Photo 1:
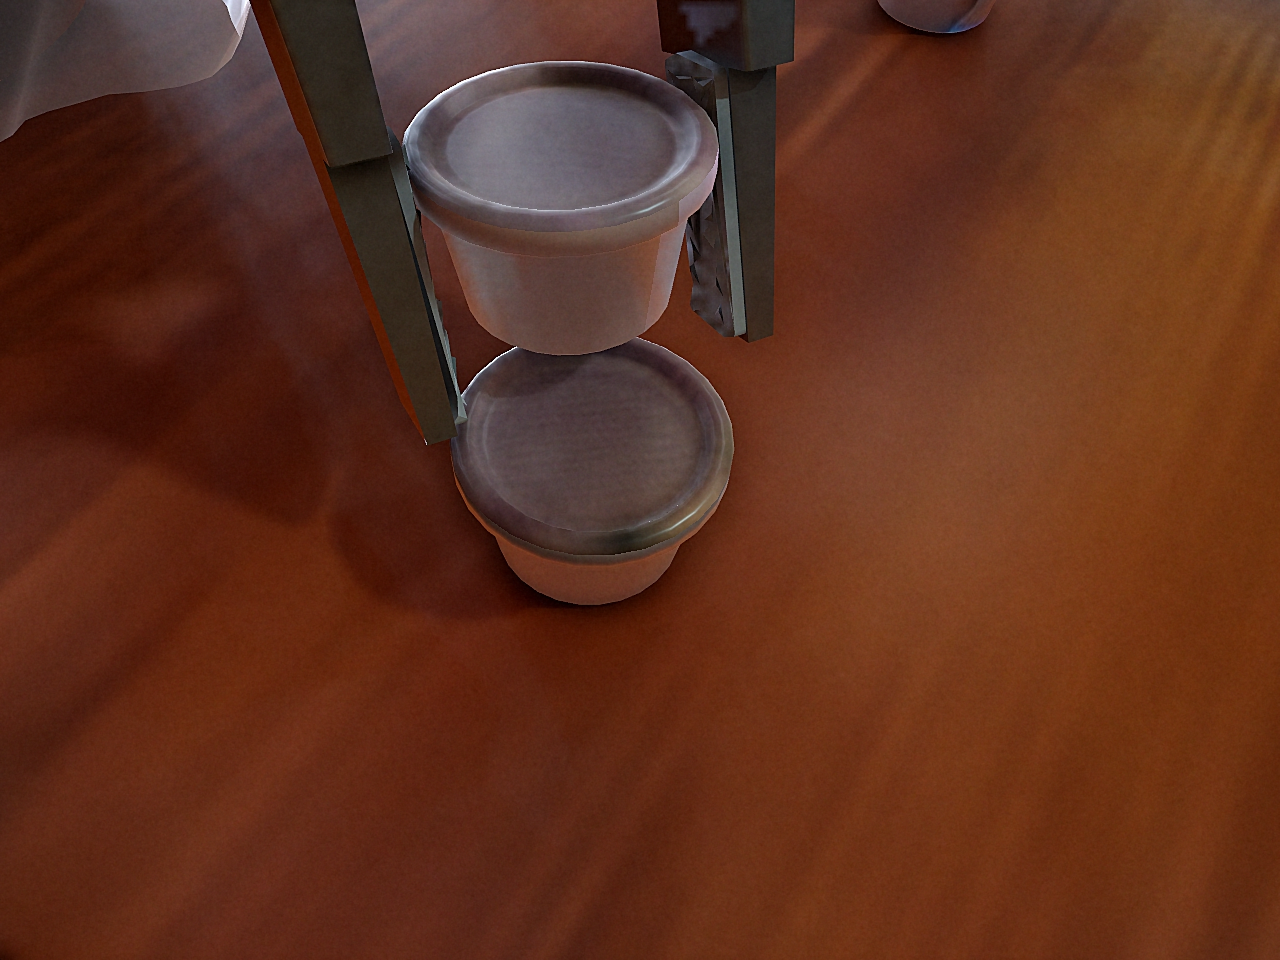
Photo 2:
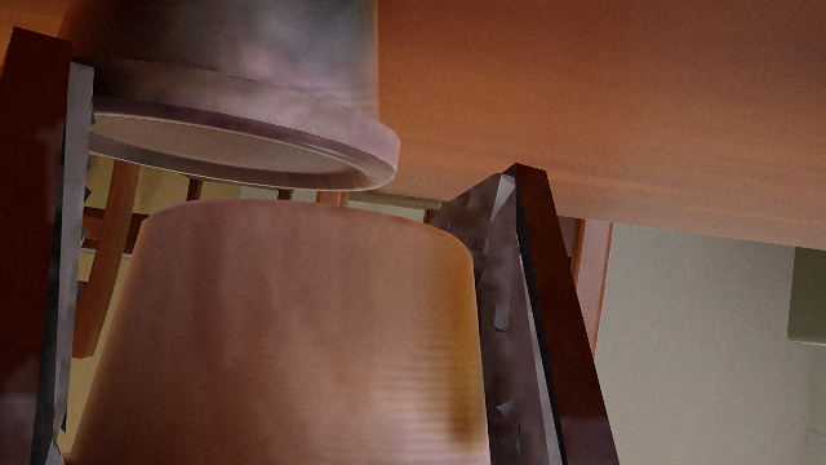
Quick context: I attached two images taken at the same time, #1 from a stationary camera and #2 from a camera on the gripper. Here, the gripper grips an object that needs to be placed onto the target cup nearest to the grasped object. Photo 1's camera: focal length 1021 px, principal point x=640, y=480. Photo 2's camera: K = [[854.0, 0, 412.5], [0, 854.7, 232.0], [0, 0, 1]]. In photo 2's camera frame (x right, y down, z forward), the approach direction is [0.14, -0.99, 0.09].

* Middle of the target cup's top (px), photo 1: x=593, y=429
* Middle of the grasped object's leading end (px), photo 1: x=569, y=292
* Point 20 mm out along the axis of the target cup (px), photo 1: x=597, y=333
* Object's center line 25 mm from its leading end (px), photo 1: x=560, y=138
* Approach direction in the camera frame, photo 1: [-0.06, 0.58, 0.81]
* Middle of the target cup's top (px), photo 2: x=210, y=157
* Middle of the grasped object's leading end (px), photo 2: x=311, y=235
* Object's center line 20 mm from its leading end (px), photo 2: x=288, y=457
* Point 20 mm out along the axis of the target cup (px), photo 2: x=181, y=337
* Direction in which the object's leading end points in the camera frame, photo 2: [0.08, -0.98, 0.20]
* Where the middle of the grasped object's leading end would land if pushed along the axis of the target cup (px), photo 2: x=323, y=150
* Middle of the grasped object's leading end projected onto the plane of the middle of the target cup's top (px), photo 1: x=568, y=330
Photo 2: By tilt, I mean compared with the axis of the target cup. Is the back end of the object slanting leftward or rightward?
It slants rightward.
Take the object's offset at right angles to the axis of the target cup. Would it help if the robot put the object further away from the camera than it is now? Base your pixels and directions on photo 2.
Yes
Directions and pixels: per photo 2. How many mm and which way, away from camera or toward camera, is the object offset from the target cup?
16.5 mm toward the camera.
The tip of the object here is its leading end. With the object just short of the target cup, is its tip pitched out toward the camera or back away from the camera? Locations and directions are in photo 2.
Back away from the camera
